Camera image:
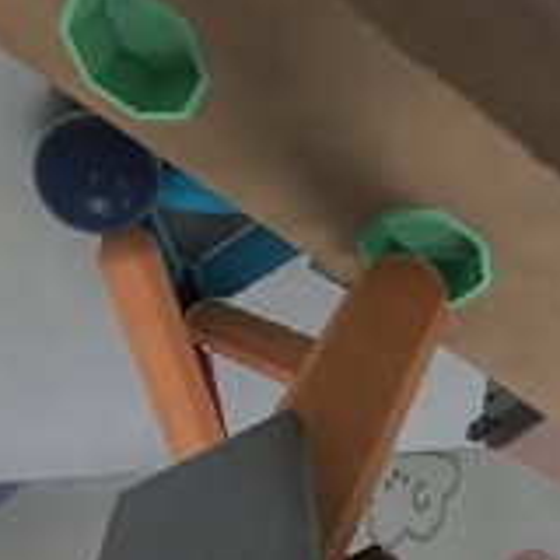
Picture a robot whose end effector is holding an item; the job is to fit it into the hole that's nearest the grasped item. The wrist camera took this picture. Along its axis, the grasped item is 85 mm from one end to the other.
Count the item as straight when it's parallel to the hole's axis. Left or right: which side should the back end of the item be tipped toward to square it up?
Right
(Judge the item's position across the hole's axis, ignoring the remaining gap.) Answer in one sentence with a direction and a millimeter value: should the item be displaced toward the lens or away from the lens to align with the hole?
It should be displaced 2.3 mm toward the lens.
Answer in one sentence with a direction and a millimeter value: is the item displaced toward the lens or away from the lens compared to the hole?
It is displaced 2.3 mm away from the lens.
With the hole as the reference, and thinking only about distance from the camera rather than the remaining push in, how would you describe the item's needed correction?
Closer to the camera
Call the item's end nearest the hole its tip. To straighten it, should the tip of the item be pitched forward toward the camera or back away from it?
The tip should be pitched forward toward the camera.
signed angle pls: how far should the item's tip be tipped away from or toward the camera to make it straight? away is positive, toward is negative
-6.8°
